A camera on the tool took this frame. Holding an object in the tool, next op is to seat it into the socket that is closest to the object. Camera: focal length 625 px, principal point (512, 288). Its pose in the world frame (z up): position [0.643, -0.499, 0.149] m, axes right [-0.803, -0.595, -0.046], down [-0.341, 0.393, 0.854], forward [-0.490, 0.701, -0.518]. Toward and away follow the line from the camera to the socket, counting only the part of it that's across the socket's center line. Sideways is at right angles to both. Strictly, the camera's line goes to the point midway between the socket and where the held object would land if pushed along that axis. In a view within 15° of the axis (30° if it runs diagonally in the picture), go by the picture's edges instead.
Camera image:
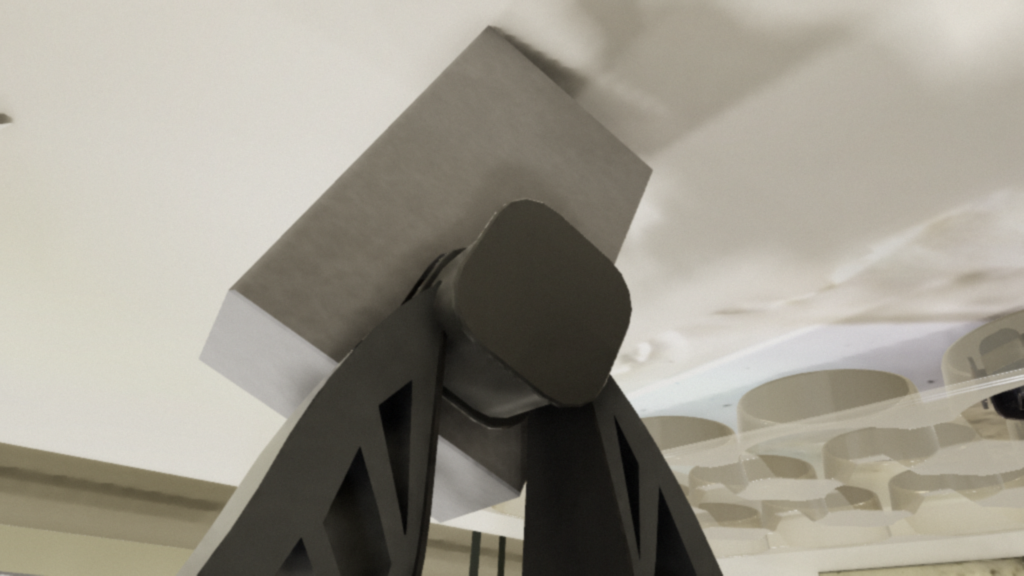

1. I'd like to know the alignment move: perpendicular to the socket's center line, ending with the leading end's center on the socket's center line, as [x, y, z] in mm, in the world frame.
[-6.2, -0.6, -9.1]
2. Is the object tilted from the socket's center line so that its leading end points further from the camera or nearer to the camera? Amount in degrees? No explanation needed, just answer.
Further, 4 degrees
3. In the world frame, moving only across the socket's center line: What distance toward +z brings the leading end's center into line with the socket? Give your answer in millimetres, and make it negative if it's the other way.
-9.1
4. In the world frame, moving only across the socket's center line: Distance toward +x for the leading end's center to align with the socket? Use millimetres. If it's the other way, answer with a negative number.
-6.2
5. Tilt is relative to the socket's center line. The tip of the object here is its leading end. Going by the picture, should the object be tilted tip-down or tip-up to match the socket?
tip-down
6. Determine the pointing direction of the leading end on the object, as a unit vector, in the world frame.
[-0.07, 0.99, -0.10]
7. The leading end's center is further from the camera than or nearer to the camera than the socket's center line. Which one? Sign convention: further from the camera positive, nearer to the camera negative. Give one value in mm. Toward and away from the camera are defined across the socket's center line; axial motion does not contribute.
-11.0
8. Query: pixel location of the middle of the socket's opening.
(476, 330)
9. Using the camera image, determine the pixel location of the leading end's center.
(480, 337)
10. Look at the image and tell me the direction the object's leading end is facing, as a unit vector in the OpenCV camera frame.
[-0.53, 0.33, 0.78]
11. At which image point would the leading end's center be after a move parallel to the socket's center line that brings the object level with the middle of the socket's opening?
(443, 365)
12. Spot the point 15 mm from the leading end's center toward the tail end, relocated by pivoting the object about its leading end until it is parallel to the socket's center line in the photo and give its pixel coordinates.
(528, 301)
